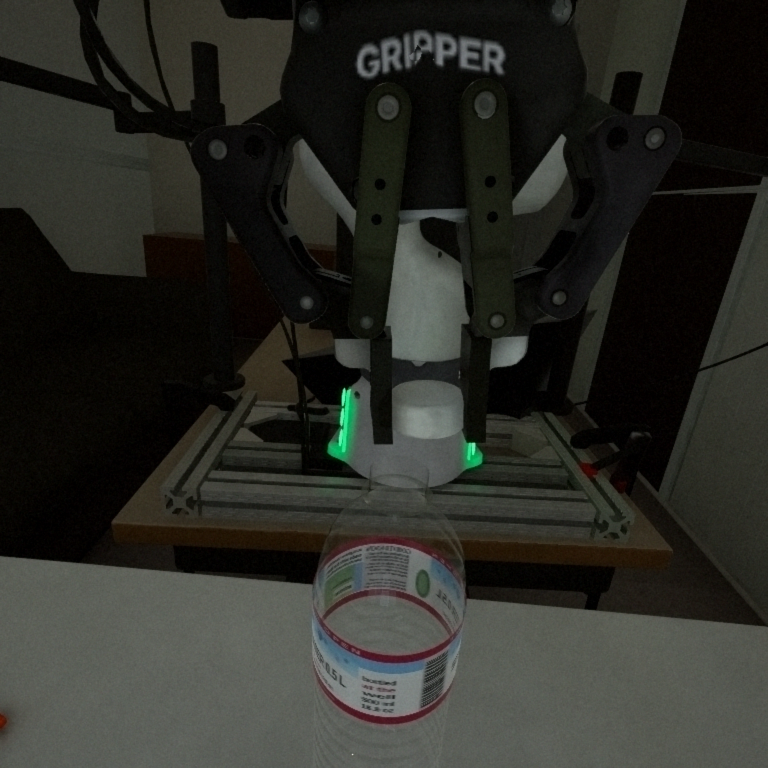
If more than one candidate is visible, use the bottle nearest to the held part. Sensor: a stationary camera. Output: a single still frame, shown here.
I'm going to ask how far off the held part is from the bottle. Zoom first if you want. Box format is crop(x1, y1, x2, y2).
crop(320, 340, 510, 530)
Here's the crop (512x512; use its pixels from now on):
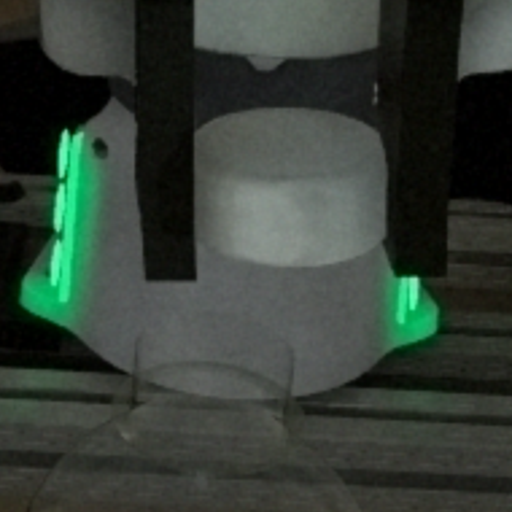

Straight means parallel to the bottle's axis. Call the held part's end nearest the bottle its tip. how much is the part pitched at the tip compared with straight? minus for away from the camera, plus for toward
-2°

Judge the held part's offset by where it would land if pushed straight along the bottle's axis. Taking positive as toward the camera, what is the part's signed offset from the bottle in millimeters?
-4.0 mm

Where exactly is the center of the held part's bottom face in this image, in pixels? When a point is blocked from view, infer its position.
(286, 219)

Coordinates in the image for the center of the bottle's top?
(215, 350)

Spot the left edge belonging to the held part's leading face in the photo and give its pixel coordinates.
(182, 215)

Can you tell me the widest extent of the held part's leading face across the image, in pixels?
209 px

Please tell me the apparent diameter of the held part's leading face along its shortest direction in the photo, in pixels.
92 px

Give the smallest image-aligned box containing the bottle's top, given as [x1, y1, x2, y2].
[135, 310, 294, 395]

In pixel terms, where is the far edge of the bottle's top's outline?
(221, 311)

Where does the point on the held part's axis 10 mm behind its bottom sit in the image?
(287, 152)

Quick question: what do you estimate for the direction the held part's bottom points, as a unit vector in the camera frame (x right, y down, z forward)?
[0.02, 0.93, 0.37]

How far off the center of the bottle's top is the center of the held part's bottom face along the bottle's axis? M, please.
0.0194 m

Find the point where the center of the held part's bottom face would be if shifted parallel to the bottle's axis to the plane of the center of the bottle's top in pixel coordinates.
(271, 342)

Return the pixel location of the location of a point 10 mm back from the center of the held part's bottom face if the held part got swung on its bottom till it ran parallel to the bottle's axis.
(294, 151)

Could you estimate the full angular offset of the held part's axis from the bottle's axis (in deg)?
6°
